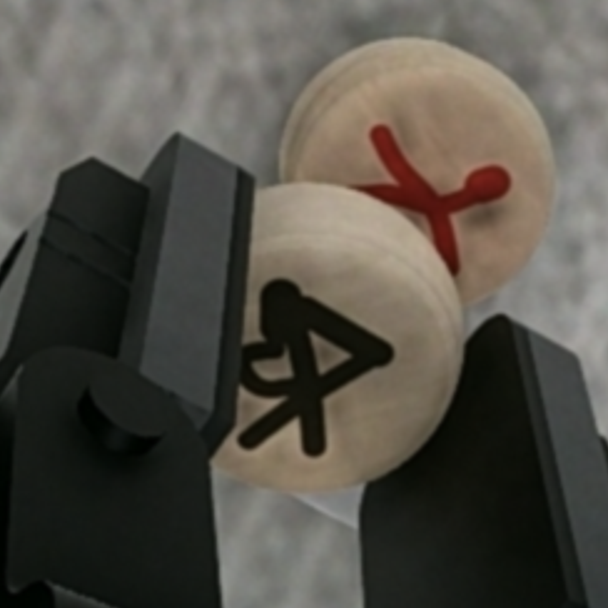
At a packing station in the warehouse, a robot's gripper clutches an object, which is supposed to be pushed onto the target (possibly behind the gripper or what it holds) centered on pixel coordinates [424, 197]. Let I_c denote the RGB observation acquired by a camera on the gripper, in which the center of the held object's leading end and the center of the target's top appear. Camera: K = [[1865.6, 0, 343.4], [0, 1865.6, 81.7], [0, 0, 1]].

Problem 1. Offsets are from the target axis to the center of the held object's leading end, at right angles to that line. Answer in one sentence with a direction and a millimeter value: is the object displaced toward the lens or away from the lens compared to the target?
It is displaced 2.9 mm away from the lens.
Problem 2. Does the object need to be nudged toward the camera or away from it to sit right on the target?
Toward it
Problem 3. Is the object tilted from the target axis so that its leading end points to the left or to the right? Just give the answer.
right
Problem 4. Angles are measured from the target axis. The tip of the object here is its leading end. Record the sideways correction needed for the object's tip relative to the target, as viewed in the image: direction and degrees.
Left, 2°
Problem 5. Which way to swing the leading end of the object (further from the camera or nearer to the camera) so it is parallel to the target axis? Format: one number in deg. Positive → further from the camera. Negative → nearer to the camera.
+11
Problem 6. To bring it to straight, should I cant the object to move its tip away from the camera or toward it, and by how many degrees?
Tip away from the camera, 11°
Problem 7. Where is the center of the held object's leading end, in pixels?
(306, 303)
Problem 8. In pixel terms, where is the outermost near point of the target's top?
(406, 72)
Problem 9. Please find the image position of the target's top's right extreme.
(552, 177)
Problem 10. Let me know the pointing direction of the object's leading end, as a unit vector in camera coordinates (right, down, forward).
[-0.02, -0.40, 0.92]
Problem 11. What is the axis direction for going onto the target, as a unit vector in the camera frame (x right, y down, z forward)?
[-0.03, -0.22, 0.98]
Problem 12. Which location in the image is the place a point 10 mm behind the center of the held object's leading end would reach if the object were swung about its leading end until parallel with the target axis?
(307, 346)
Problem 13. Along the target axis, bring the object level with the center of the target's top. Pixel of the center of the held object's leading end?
(303, 246)
